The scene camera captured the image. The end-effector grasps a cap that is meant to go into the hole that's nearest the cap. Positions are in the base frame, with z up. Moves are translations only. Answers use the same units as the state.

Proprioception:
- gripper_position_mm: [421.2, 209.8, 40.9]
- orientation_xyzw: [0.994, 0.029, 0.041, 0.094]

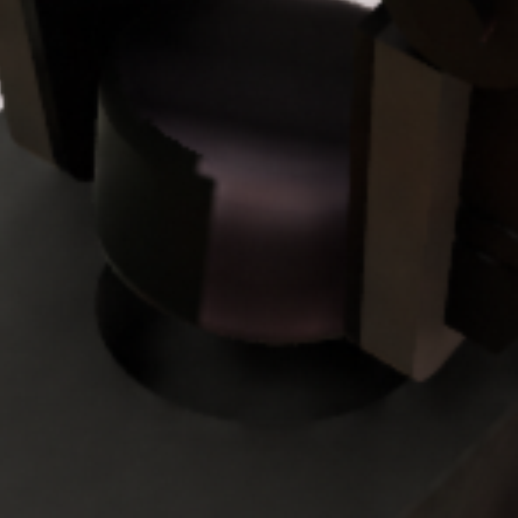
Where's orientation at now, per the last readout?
[0.994, 0.029, 0.041, 0.094]
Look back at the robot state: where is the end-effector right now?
[421.2, 209.8, 40.9]
